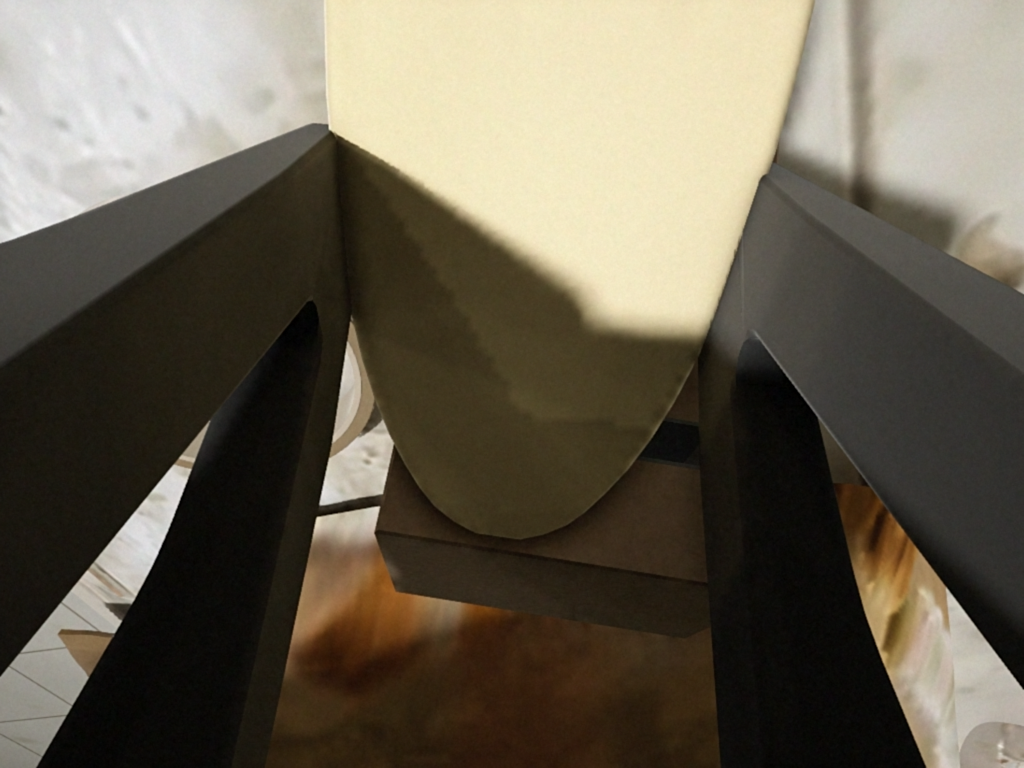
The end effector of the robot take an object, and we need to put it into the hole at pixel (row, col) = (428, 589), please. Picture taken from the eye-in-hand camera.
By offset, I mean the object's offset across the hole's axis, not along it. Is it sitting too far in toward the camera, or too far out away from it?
Too far in toward the camera
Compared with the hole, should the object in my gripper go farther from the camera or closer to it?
It should go farther from the camera.
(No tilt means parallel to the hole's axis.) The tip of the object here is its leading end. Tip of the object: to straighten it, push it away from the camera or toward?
Away
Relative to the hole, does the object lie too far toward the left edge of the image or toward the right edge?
It lies too far toward the left edge.
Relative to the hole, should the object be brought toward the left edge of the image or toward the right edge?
It should be brought toward the right edge.
